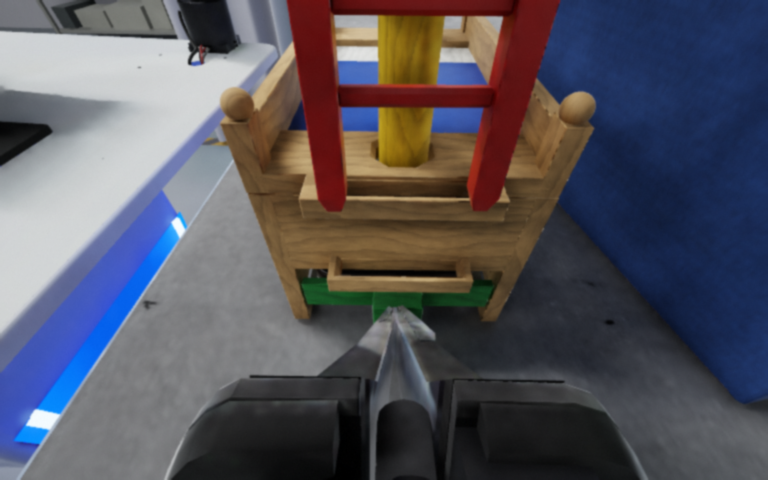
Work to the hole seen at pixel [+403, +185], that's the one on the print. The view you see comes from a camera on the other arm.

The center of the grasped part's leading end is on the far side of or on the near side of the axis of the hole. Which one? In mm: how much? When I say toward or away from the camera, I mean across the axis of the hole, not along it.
13.6 mm to the near side

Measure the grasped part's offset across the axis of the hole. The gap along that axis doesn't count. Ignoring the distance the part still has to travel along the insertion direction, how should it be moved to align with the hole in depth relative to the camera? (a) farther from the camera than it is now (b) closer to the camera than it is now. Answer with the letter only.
a

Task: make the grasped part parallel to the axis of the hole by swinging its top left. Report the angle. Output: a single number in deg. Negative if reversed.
-0.2

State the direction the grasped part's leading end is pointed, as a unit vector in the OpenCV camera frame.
[-0.01, 0.74, 0.67]

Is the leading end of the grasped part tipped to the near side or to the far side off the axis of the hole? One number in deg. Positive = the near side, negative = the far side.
4.2

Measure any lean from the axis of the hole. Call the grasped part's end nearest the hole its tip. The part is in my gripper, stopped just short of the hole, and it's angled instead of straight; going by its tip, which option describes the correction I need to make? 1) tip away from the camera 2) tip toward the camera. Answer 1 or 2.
1

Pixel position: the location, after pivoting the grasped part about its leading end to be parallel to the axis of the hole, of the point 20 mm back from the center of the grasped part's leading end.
(412, 140)

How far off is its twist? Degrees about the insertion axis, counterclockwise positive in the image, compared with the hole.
+1.9

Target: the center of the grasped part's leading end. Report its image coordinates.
(407, 207)

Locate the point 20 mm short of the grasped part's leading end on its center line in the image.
(412, 137)

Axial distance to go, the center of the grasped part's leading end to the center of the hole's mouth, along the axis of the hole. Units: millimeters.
2.8 mm

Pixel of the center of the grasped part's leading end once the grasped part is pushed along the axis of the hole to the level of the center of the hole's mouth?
(406, 215)
